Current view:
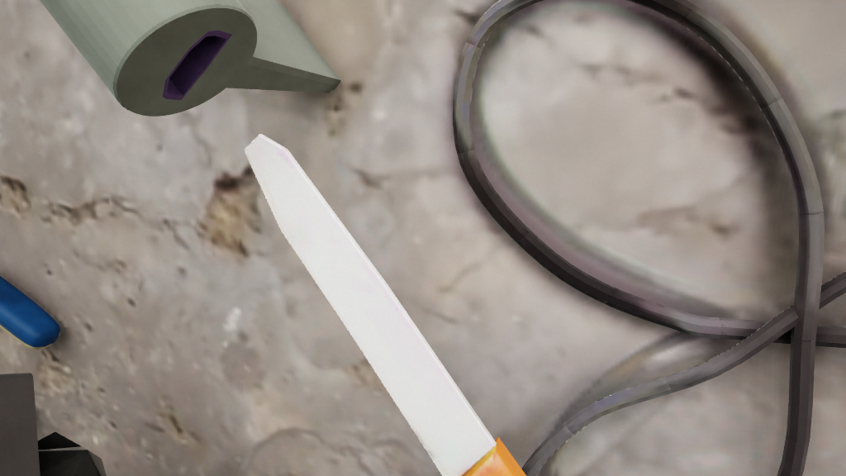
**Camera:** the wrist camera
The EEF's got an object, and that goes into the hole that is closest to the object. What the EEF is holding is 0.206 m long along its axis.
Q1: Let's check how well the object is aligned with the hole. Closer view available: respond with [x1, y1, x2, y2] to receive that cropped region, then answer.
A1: [50, 0, 360, 310]
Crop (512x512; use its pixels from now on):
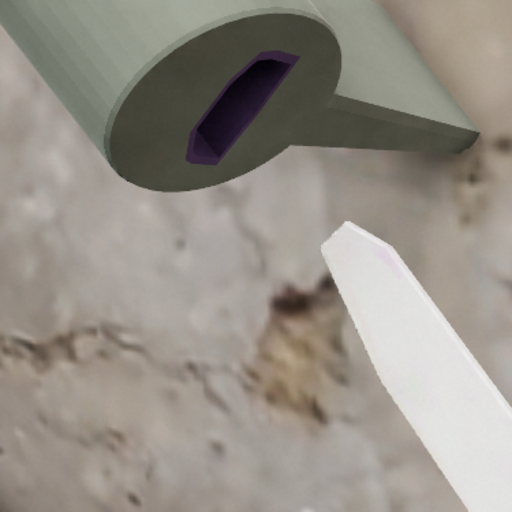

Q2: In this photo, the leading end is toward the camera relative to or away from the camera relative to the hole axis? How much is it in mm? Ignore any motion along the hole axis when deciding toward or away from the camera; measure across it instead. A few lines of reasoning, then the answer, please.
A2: Leading end at (334, 233), hole at (235, 109)
Gap along the axis ≈ 18.1 mm
Pushed straight in, it lands at (263, 142)
Its miss has a component of 43.0 px away from the camera
Scale that way ≈ 3.64 px/mm
Offset = 43.0 / 3.64 = 11.8 mm
Answer: 11.8 mm away

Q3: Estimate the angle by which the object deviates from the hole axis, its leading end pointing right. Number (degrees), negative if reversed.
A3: 3

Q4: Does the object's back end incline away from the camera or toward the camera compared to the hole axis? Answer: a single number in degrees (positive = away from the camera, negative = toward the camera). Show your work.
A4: Leading end at (334, 233)
30 mm back along its center line: (442, 391)
If it were straight, that would be at (451, 384)
The difference has a component of 0.6 px away from the camera
At about 0.88 px/mm, that's 0.6 / 0.88 = 0.7 mm
Its back end leans asin(0.7 / 30) = 1° that way, so its leading end points toward the camera
Answer: 1
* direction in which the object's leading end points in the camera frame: [-0.56, -0.83, -0.01]
